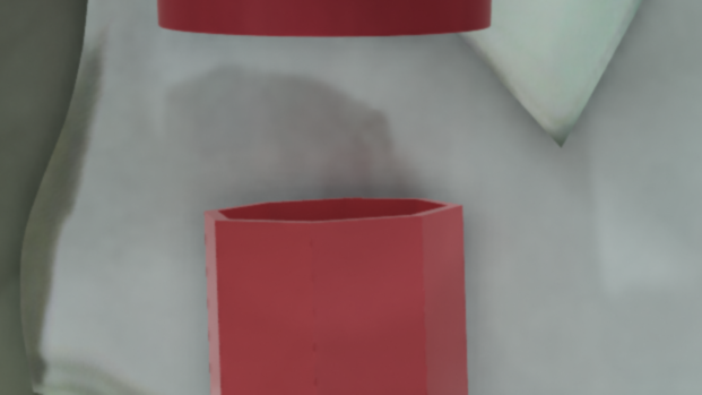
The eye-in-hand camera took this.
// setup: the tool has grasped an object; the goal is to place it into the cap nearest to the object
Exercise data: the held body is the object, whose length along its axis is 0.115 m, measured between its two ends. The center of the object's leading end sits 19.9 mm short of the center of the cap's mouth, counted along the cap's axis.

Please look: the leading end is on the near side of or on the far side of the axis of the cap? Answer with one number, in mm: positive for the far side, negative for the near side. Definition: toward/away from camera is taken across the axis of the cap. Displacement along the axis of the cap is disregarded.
-0.1

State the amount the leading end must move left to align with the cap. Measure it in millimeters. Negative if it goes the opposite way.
0.3

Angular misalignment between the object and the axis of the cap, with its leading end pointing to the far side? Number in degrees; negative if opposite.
12

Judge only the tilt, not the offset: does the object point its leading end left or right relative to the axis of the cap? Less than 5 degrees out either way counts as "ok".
ok
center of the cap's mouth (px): (326, 24)
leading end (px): (331, 208)
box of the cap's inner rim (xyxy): [168, 16, 480, 35]
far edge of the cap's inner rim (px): (326, 16)
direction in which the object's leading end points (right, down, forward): [-0.03, -1.00, -0.02]
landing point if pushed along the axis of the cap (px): (329, 24)
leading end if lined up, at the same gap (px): (328, 207)
